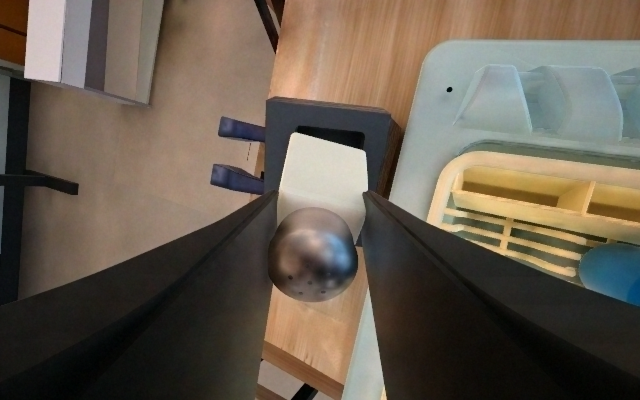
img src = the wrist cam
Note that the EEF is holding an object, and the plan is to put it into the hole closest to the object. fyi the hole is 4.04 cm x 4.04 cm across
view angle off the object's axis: 21°
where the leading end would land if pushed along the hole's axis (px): (321, 156)
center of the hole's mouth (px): (326, 162)
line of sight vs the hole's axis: 16°
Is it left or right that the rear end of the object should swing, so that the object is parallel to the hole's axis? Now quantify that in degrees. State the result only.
0°
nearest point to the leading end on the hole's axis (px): (326, 182)
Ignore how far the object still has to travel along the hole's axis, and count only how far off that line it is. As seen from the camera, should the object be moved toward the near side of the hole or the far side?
far
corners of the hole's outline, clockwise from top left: (295, 124), (365, 132), (355, 196), (291, 190)
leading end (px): (320, 175)
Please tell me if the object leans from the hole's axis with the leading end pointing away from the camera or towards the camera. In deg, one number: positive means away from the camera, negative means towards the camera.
-2
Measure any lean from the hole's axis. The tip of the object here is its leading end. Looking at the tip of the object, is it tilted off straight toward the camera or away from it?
Toward
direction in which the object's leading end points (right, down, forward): [0.04, -0.43, 0.90]
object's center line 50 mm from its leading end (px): (314, 229)
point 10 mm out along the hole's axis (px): (326, 167)
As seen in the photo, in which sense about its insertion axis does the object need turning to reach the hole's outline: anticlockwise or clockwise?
anticlockwise
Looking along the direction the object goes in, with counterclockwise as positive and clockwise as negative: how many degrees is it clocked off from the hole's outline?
-9°
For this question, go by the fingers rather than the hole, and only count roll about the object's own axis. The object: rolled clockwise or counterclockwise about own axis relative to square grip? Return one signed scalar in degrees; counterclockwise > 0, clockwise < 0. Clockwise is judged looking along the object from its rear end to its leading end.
-14
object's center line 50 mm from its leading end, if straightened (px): (315, 224)
